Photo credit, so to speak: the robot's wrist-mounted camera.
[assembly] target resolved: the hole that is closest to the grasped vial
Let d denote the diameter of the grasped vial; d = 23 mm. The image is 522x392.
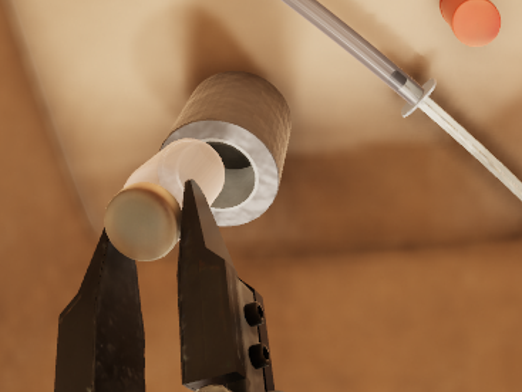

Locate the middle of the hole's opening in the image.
(216, 176)

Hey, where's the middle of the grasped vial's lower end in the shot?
(191, 171)

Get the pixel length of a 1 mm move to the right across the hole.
3.0

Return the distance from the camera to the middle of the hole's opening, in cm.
19.6 cm

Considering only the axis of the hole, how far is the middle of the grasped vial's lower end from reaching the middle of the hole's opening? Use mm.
2.8 mm

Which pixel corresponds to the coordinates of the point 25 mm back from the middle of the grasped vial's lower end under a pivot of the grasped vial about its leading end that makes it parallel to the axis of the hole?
(171, 214)

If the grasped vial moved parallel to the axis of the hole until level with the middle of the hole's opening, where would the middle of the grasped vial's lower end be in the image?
(193, 167)

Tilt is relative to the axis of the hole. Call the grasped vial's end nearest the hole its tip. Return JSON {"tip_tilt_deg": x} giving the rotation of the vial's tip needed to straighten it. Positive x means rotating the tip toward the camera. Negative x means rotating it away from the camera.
{"tip_tilt_deg": 14}

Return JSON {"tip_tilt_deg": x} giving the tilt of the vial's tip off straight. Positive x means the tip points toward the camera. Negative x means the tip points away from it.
{"tip_tilt_deg": -14}

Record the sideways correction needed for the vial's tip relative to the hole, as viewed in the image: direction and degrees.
Left, 6°

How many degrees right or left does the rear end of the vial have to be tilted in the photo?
6° right.

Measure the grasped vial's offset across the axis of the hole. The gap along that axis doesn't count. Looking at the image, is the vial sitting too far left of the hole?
Yes

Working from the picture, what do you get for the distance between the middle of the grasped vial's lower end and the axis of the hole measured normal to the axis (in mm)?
8.2
